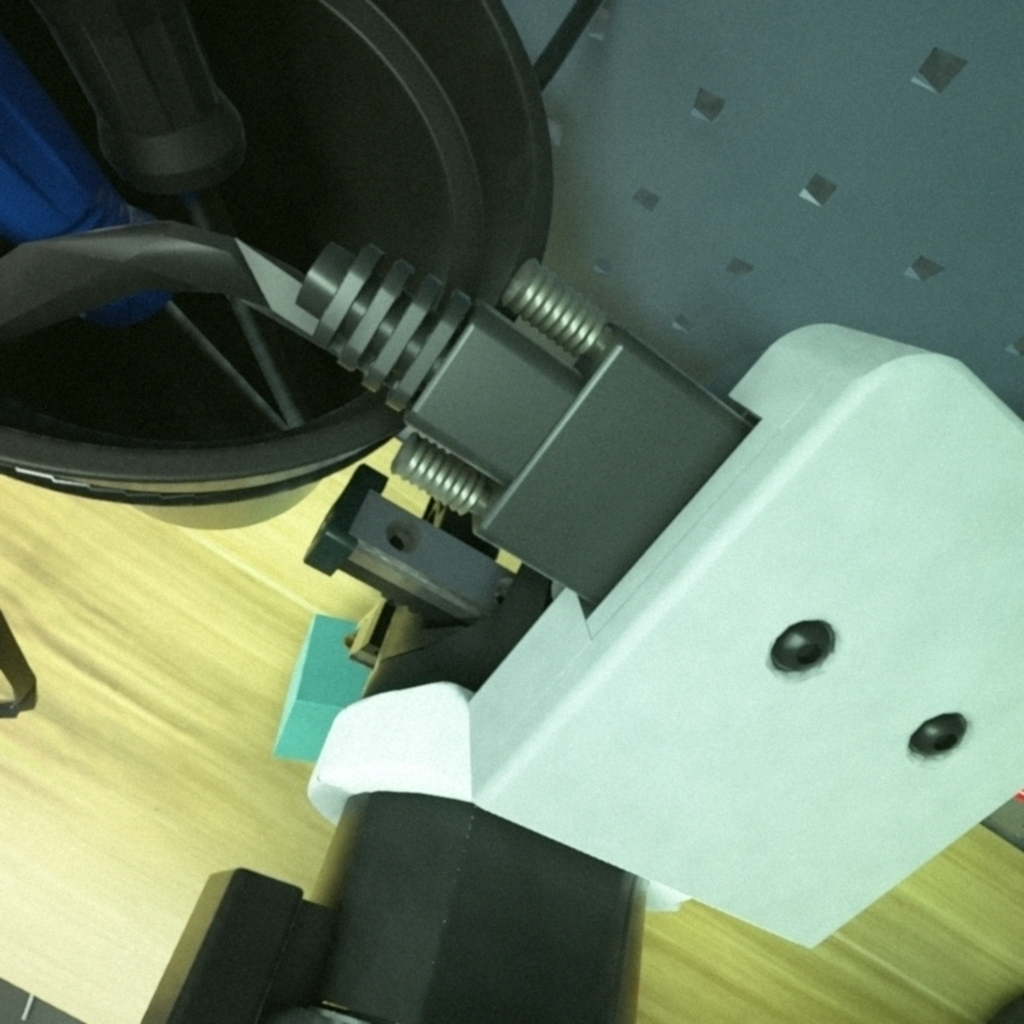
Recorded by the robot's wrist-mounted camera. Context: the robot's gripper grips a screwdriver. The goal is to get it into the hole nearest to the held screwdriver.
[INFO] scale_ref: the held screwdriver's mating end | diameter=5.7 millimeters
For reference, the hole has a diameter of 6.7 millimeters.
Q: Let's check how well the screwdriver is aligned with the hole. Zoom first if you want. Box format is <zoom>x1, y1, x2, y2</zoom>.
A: <zoom>320, 600, 420, 700</zoom>
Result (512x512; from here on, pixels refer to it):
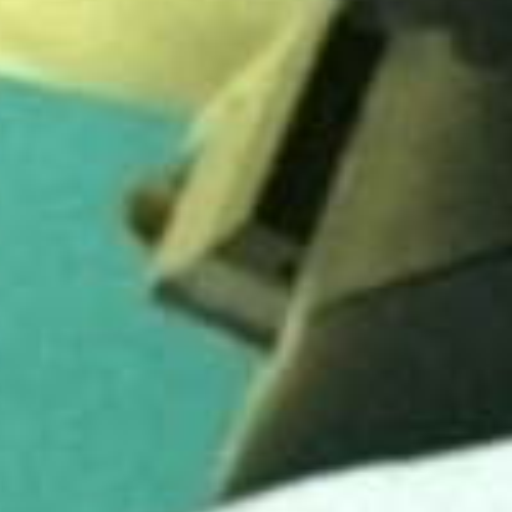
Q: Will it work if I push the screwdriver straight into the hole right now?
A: No. Swing the screwdriver's rear end 12° left and 3° away from the camera, pivoting on its leading end. Then guide it straight in.
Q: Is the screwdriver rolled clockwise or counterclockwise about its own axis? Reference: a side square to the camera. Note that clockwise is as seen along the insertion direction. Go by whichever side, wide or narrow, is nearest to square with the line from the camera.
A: Counterclockwise
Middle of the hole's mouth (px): (166, 215)
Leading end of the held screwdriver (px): (176, 182)
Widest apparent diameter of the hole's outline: 83 px
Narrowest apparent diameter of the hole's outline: 70 px
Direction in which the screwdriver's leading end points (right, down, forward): [-0.58, 0.51, 0.64]
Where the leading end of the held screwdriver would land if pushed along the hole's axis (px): (164, 208)
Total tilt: 13°
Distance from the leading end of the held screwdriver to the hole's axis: 0.7 mm
